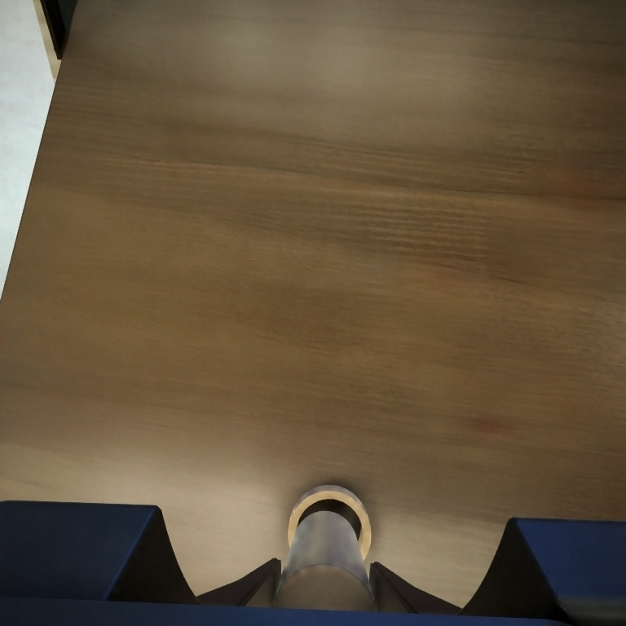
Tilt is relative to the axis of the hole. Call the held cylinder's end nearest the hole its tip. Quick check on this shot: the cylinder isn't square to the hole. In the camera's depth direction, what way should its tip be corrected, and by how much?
Toward the camera, 5°

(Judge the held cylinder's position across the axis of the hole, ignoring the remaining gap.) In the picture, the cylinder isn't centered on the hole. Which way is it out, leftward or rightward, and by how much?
Leftward, 2 mm

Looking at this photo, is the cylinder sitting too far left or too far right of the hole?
It's sitting too far left.
